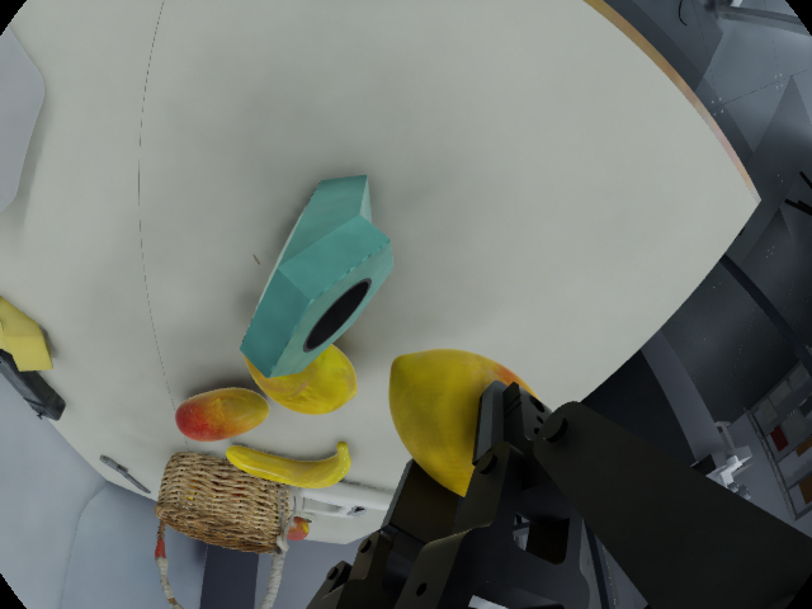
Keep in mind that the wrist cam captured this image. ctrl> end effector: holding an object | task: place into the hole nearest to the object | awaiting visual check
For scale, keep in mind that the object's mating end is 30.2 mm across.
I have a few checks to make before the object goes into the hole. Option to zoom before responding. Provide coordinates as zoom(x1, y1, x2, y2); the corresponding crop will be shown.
zoom(270, 210, 520, 460)
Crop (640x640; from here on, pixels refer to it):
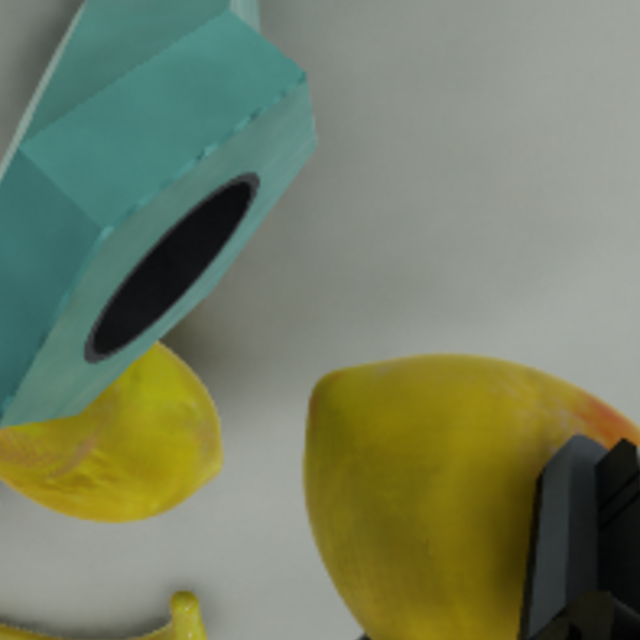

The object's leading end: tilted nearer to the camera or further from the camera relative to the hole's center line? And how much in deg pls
9° further

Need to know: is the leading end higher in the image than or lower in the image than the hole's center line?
higher
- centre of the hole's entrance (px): x=174, y=270
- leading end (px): x=318, y=381
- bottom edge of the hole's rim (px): x=98, y=354
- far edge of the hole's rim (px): x=191, y=284
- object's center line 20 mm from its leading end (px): x=417, y=467
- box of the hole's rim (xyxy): [92, 182, 251, 354]
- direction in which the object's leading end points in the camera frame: [-0.75, -0.62, 0.24]
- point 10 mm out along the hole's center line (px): x=220, y=312
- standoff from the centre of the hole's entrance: 28.3 mm
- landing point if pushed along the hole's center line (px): x=183, y=259
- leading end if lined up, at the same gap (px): x=308, y=392
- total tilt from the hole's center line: 9°
